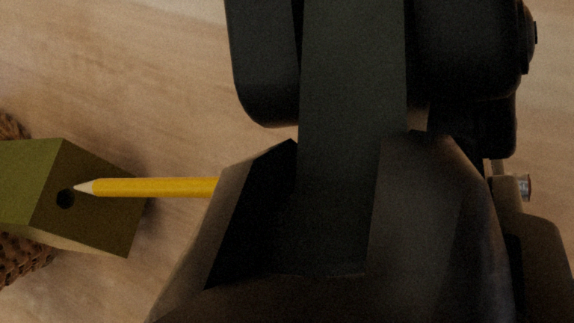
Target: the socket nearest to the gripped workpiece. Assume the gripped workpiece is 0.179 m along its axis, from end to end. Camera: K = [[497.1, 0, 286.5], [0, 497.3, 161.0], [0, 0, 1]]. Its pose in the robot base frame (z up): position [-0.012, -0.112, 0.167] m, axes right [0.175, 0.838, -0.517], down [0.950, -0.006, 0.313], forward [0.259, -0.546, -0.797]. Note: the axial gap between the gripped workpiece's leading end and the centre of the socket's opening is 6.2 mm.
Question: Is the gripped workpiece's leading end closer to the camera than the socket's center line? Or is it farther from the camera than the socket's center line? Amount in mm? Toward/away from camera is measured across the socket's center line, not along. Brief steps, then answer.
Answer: Leading end at (70,187), socket at (65,199)
Gap along the axis ≈ 6.2 mm
Pushed straight in, it lands at (61,187)
Its miss has a component of 4.8 px closer to the camera
Scale that way ≈ 2.09 px/mm
Offset = 4.8 / 2.09 = 2.3 mm
Answer: 2.3 mm closer

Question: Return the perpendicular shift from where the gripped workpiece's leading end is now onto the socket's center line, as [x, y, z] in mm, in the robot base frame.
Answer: [5.6, 0.0, 0.0]

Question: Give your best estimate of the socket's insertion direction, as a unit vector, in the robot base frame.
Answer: [0.00, -1.00, 0.00]

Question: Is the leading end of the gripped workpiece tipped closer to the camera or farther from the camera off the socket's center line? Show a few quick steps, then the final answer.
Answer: If it were straight, the gripped workpiece would be seen about 33° from end-on
It's seen about 37° from end-on
Its rear end leans 37 - 33 = 4° farther from the camera, so its leading end points closer to the camera
Answer: Closer

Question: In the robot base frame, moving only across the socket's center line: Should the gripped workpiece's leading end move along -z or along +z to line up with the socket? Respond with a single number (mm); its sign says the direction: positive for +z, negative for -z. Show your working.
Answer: Move down in the image ≈ 5.1 mm, along [0.91, 0.00, 0.40]
Move farther from the camera ≈ 2.3 mm, along [0.40, 0.00, -0.91]
z: 5.1 × 0.4 + 2.3 × -0.91 = -0.1 mm
Answer: -0.1

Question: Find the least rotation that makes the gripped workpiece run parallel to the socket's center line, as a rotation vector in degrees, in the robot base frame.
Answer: [4, 0, 0]

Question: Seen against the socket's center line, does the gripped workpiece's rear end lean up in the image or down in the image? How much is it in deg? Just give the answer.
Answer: 1 degree up
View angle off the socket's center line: 33 degrees
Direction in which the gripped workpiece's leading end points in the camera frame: [-0.87, 0.03, 0.49]
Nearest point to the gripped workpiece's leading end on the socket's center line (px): (74,199)
